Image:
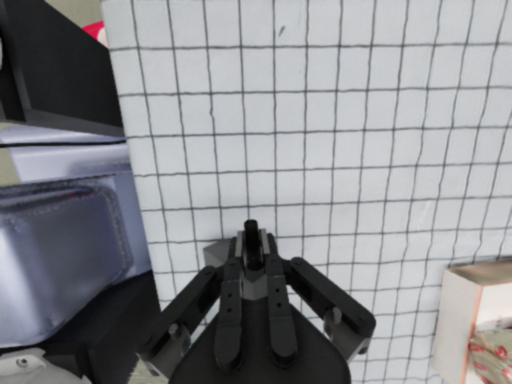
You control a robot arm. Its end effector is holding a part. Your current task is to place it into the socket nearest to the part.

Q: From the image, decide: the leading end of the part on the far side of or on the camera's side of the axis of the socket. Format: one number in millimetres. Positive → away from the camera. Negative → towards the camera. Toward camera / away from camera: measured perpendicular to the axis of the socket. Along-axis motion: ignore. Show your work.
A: Leading end at x=254, y=257, socket at x=255, y=265
Gap along the axis ≈ 5.1 mm
Pushed straight in, it lands at x=254, y=261
Its miss has a component of 3.8 px away from the camera
Scale that way ≈ 0.56 px/mm
Offset = 3.8 / 0.56 = 6.8 mm
=> +6.8
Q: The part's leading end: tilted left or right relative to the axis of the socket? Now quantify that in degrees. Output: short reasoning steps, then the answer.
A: Leading end at x=254, y=257
30 mm back along its center line: x=251, y=234
If it were straight, that would be at x=252, y=231
The difference has a component of 0.4 px left
At about 0.98 px/mm, that's 0.4 / 0.98 = 0.4 mm
Its back end leans asin(0.4 / 30) = 1° that way, so its leading end points right
=> 1° right
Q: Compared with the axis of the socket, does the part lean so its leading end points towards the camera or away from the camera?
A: away
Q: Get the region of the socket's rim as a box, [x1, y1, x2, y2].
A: [246, 260, 263, 271]
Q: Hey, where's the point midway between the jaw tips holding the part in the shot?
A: x=252, y=241
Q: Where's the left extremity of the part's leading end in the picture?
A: x=246, y=258
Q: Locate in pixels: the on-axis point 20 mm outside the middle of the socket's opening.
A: x=253, y=248
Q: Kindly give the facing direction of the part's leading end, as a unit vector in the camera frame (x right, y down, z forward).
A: [0.08, 0.92, 0.38]
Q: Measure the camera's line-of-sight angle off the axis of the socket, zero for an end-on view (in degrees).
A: 56
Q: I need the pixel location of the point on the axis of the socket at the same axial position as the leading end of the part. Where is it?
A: x=254, y=261
